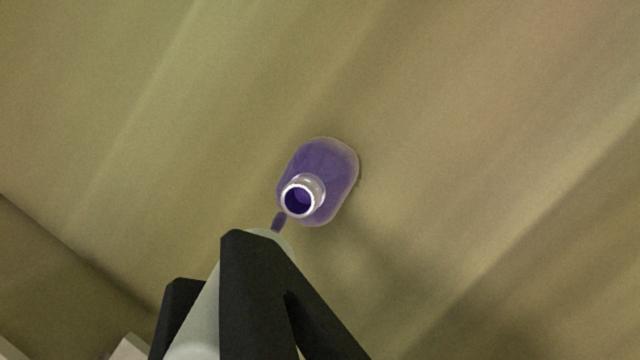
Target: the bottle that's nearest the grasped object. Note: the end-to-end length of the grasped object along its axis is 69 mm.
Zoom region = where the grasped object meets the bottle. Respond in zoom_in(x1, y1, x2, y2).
zoom_in(240, 160, 340, 260)
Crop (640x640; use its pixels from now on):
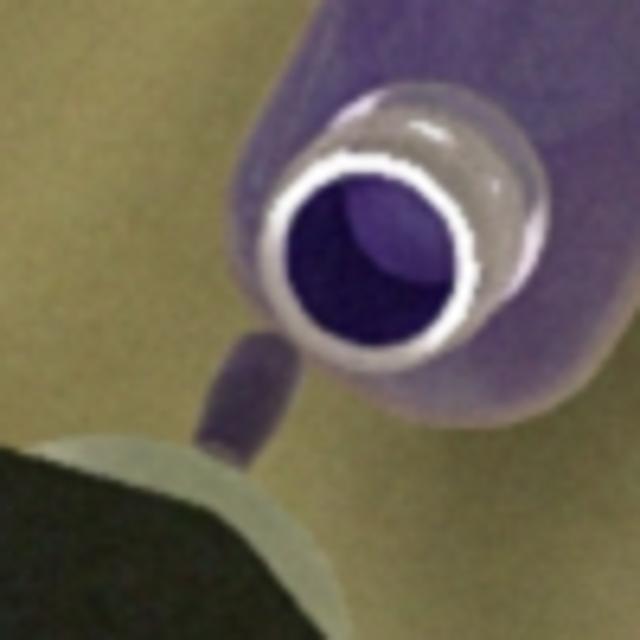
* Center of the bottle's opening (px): [369, 261]
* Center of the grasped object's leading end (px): [268, 358]
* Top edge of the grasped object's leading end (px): [267, 318]
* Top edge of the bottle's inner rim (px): [368, 174]
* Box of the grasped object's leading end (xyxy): [226, 318, 311, 397]
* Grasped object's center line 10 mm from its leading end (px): [225, 447]
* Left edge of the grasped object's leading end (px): [226, 357]
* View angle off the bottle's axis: 20.5°
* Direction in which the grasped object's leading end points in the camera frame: [0.11, -0.31, 0.94]
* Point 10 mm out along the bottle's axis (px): [317, 313]
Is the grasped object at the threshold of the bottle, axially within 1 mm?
No
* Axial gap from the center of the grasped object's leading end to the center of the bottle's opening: 14 mm
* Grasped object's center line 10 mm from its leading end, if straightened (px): [204, 422]
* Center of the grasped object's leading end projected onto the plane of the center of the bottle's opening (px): [344, 282]
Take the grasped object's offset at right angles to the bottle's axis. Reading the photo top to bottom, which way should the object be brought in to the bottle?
Toward the top
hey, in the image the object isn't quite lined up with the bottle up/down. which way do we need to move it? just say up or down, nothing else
up
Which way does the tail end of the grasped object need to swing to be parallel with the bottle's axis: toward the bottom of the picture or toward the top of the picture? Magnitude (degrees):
6.2° up
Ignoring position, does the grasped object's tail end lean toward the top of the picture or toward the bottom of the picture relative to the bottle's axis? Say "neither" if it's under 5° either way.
Down
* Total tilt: 8.1°
